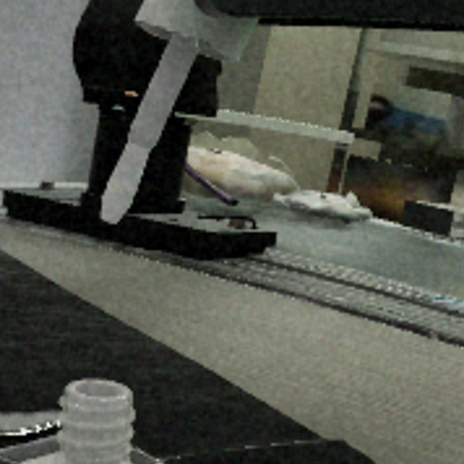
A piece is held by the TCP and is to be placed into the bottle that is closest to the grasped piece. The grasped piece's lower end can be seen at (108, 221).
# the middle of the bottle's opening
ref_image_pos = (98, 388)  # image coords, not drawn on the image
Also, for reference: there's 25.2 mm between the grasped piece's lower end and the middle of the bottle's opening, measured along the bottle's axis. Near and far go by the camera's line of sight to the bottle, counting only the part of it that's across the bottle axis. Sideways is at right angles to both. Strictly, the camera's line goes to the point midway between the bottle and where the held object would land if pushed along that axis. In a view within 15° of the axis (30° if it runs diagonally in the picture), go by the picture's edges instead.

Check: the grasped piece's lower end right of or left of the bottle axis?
left

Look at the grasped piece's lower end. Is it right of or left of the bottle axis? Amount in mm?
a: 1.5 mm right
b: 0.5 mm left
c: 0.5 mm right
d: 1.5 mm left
d

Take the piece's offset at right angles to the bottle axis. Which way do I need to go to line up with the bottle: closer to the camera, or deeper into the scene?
Deeper into the scene.

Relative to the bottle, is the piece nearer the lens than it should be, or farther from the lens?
Nearer

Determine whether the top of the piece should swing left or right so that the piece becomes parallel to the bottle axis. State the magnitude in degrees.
left, 14 degrees

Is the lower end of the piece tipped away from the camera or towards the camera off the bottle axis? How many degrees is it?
towards, 1 degree

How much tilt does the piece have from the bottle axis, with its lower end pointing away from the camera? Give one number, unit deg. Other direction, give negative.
-1

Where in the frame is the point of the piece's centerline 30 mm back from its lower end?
(194, 23)

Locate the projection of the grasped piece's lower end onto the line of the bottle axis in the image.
(118, 220)

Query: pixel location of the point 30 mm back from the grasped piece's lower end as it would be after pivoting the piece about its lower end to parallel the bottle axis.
(146, 10)

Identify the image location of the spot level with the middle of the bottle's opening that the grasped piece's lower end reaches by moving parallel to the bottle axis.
(88, 392)
